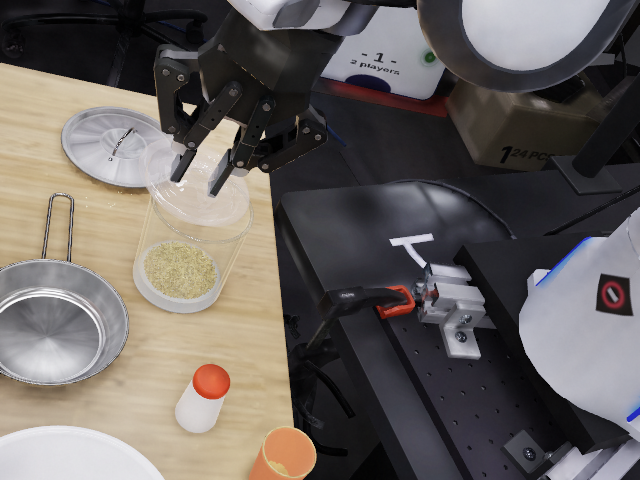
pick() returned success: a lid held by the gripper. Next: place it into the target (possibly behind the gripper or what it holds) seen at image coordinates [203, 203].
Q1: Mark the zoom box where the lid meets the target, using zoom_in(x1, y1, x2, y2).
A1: zoom_in(40, 110, 250, 320)
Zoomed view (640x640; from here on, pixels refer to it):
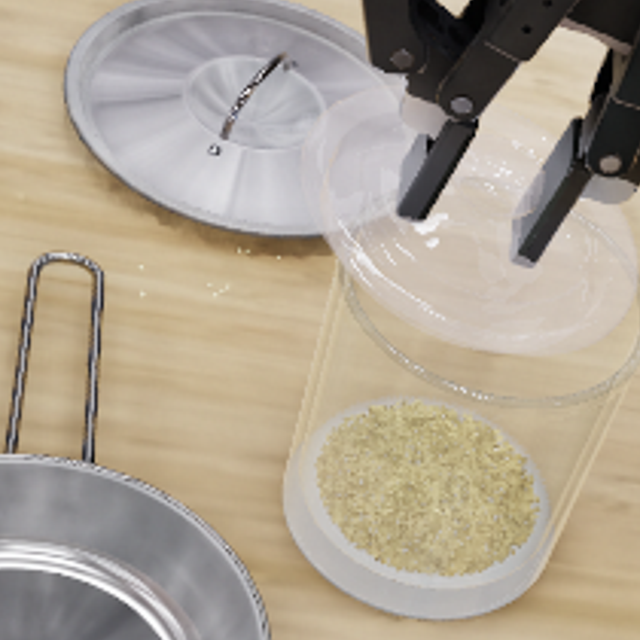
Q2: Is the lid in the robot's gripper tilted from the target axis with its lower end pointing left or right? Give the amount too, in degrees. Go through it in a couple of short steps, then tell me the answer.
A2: Lower end at (457, 245)
30 mm back along its center line: (504, 166)
If it were straight, that would be at (485, 161)
The difference has a component of 19.0 px right
At about 4.02 px/mm, that's 19.0 / 4.02 = 4.7 mm
Its rear end leans asin(4.7 / 30) = 9° that way, so its lower end points left
So: 9° left
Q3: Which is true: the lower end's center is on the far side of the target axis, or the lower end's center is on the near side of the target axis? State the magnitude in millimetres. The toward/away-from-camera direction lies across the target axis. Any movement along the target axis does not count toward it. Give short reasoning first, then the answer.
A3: Lower end at (457, 245), target at (499, 286)
Gap along the axis ≈ 17.8 mm
Pushed straight in, it lands at (441, 293)
Its miss has a component of 25.3 px to the near side
Scale that way ≈ 2.53 px/mm
Offset = 25.3 / 2.53 = 10.0 mm
So: 10.0 mm to the near side
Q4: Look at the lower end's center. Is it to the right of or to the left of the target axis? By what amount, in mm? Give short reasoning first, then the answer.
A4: Lower end at (457, 245), target at (499, 286)
Gap along the axis ≈ 17.8 mm
Pushed straight in, it lands at (441, 293)
Its miss has a component of 52.0 px left
Scale that way ≈ 3.79 px/mm
Offset = 52.0 / 3.79 = 13.7 mm
So: 13.7 mm left
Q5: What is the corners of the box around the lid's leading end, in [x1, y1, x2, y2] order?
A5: [319, 141, 589, 356]
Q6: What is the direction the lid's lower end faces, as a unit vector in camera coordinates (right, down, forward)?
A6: [-0.49, 0.63, 0.60]
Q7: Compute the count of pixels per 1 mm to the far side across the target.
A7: 2.5
